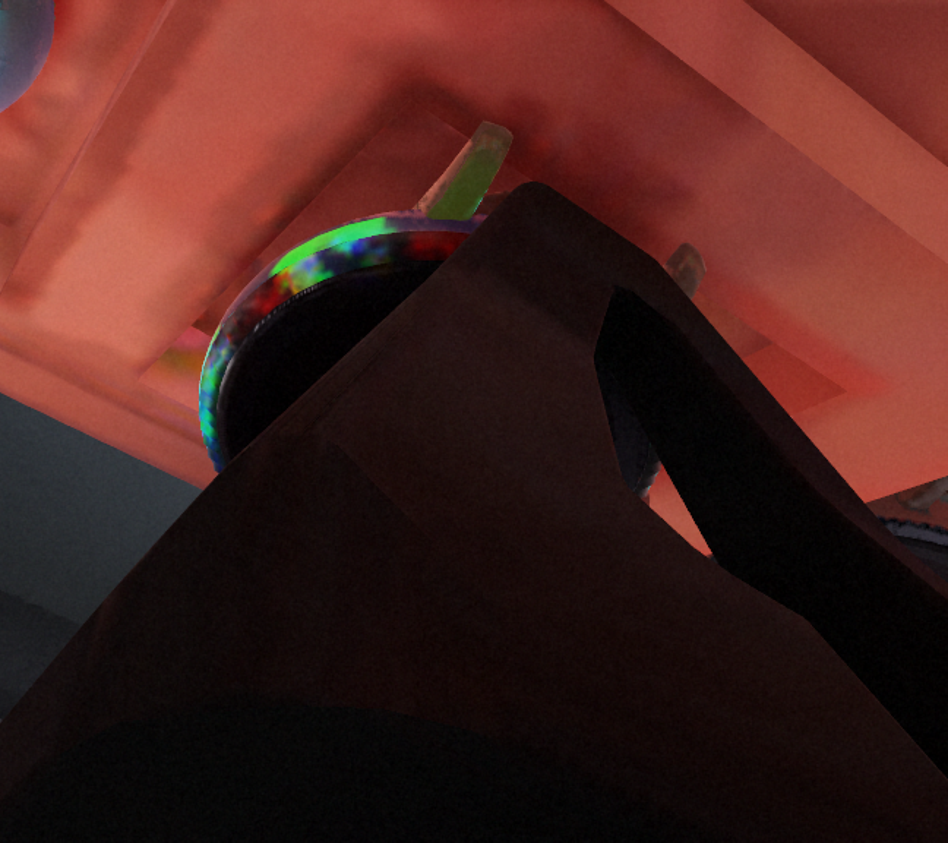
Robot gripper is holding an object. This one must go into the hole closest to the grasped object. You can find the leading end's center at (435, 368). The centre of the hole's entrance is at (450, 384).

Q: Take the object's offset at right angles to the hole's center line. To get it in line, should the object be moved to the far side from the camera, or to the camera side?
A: To the far side from the camera, 20.4 mm.
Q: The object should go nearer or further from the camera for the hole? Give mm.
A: Further, 20.4 mm.
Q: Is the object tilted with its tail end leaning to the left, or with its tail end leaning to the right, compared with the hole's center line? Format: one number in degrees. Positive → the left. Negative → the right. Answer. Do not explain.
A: -8
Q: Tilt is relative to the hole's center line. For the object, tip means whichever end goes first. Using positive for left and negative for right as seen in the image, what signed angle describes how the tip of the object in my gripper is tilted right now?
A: 8°
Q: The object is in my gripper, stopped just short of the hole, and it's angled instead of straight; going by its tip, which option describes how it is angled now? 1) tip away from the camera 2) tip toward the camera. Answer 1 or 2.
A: 1
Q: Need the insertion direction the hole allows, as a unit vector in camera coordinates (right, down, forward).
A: [0.24, -0.84, 0.50]
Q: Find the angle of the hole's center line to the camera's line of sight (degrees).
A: 58°
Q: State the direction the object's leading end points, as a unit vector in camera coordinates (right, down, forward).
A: [0.06, -0.66, 0.75]
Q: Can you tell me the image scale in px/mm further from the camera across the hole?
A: 4.6
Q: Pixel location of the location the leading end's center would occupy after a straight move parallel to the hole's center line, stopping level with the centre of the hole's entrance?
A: (459, 276)
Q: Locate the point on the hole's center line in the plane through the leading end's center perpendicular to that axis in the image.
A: (429, 469)
